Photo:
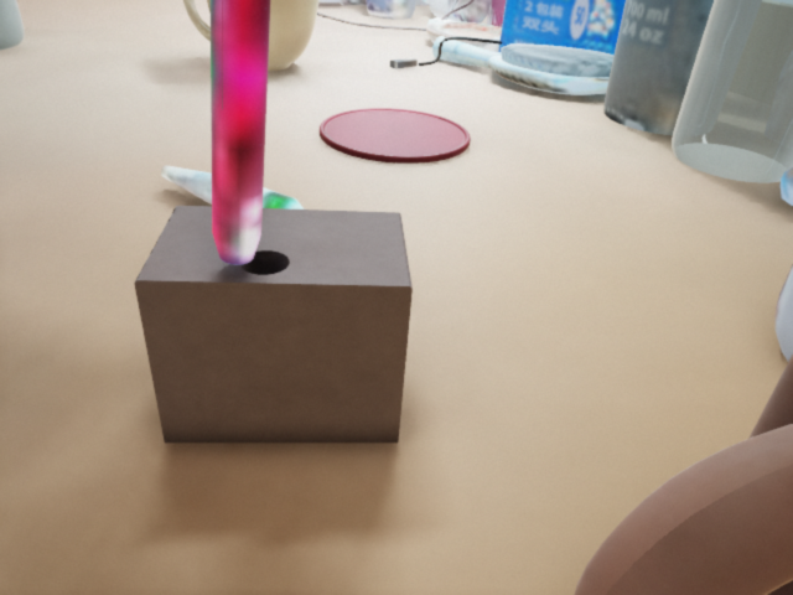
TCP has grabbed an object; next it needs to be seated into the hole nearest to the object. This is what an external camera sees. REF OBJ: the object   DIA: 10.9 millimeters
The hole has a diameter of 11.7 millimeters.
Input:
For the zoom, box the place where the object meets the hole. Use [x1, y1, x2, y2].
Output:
[150, 90, 380, 320]
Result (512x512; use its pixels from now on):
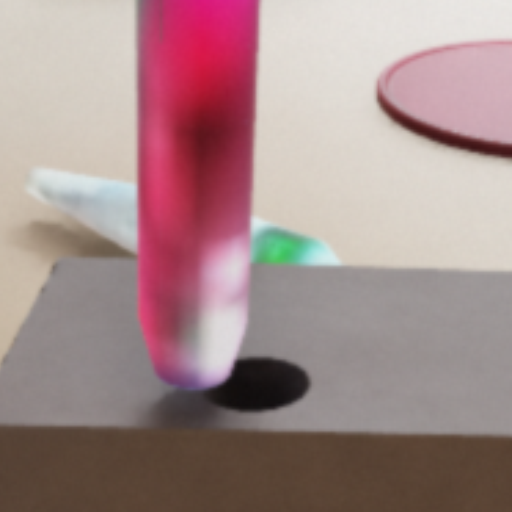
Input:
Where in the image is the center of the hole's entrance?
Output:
[255, 383]
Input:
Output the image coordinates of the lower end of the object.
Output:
[192, 369]
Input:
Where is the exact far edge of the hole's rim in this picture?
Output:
[252, 357]
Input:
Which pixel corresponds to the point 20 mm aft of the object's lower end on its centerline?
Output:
[195, 193]
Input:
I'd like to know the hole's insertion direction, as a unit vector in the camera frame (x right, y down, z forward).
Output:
[-0.06, 0.84, 0.54]
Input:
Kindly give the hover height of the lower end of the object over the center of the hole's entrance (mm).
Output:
2.7
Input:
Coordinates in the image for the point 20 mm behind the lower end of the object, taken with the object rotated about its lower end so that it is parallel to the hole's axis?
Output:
[177, 191]
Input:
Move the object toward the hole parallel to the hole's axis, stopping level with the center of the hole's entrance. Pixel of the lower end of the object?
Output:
[194, 391]
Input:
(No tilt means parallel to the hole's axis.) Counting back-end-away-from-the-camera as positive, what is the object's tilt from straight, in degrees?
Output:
-2 degrees
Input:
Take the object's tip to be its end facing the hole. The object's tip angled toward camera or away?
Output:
away
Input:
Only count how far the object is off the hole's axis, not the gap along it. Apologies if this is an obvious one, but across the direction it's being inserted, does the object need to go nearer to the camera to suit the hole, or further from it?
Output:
further
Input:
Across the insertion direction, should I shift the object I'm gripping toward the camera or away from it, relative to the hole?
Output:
I should shift it away from the camera.
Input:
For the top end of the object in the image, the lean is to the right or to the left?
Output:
right
